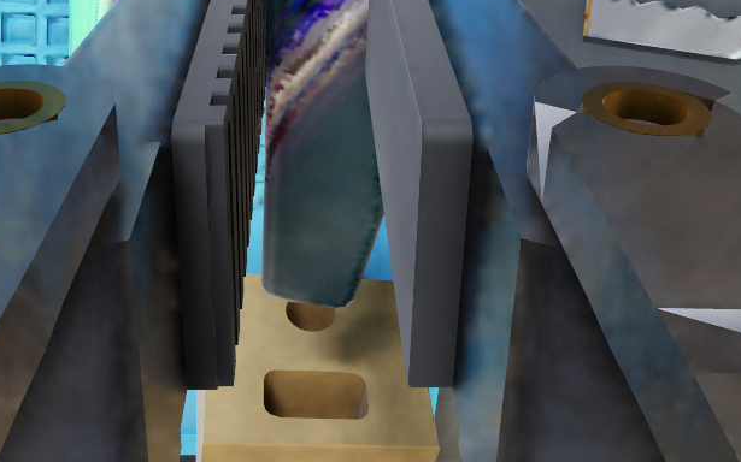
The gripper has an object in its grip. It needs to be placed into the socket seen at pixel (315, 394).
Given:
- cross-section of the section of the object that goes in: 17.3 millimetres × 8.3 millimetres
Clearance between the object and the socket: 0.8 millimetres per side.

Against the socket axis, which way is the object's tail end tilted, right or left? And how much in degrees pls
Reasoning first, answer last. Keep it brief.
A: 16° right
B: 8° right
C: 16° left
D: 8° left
Leading end at (319, 292)
50 mm back along its center line: (318, 17)
If it were straight, that would be at (373, 22)
The difference has a component of 54.3 px left
At about 8.08 px/mm, that's 54.3 / 8.08 = 6.7 mm
Its tail end leans asin(6.7 / 50) = 8° that way, so its leading end points right
=> D
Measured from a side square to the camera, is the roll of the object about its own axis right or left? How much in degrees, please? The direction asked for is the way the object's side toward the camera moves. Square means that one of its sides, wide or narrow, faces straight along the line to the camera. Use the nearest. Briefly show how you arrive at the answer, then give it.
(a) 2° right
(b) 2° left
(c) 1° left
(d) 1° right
Across its leading end, its midline runs from (284, 291) to (353, 293)
Square to the camera, that would run from (284, 292) to (353, 292)
So it's rolled about 2° left
=> b
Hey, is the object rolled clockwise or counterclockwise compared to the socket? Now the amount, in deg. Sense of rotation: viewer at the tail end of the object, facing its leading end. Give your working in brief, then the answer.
Across its leading end, its midline runs from (284, 291) to (353, 293)
Matched to the socket, that would run from (284, 294) to (353, 291)
So it's rolled about 5° clockwise
=> 5° clockwise
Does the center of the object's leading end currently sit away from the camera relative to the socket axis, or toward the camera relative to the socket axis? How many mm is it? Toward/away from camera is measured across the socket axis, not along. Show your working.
Leading end at (319, 292), socket at (315, 394)
Gap along the axis ≈ 33.3 mm
Pushed straight in, it lands at (293, 419)
Its miss has a component of 29.3 px toward the camera
Scale that way ≈ 4.86 px/mm
Offset = 29.3 / 4.86 = 6.0 mm
=> 6.0 mm toward
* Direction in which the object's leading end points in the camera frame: [-0.01, 0.82, 0.58]
